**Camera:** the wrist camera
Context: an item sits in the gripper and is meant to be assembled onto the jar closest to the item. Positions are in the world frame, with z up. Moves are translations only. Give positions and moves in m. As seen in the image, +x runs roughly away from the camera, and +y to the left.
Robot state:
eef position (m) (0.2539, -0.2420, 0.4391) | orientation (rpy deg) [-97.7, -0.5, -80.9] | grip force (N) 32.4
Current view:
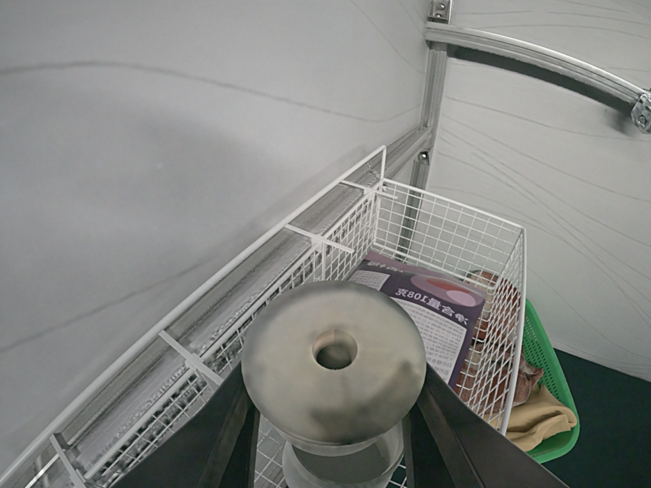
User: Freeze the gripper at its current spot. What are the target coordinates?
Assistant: (0.2539, -0.2420, 0.4391)
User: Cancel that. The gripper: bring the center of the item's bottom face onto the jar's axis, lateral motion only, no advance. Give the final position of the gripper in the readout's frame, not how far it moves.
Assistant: (0.2433, -0.2509, 0.4391)
